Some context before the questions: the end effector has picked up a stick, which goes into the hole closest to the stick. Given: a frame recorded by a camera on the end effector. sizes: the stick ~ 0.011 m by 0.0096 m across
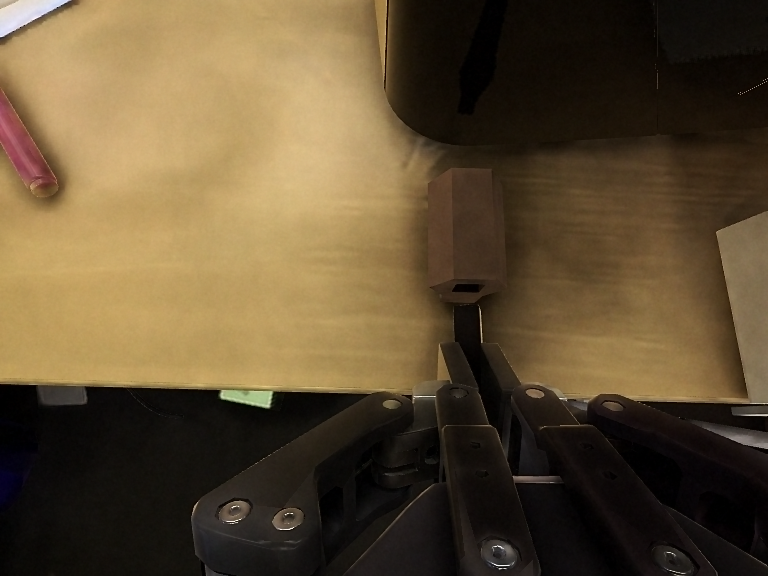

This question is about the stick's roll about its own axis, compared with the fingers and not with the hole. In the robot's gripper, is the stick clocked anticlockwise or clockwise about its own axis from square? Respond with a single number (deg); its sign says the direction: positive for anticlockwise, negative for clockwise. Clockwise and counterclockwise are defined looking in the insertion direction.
15
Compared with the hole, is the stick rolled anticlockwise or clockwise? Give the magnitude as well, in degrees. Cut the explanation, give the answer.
16° anticlockwise
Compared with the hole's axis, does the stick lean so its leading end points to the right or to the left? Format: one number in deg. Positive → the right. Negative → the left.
-1
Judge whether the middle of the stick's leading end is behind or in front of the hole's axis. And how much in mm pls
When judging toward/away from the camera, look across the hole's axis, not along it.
0 mm
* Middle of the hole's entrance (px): (467, 288)
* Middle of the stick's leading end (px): (467, 307)
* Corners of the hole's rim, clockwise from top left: (456, 283), (485, 284), (478, 292), (451, 292)
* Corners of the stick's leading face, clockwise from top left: (452, 304), (479, 303), (480, 309), (455, 310)
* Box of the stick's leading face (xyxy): [452, 303, 480, 310]
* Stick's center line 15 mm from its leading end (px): (468, 346)
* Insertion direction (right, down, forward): [0.02, -0.97, 0.25]
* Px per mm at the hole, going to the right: 2.7
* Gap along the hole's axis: 7 mm
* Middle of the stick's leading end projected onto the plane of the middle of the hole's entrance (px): (466, 288)
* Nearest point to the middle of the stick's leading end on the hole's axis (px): (468, 307)
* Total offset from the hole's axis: 1 mm
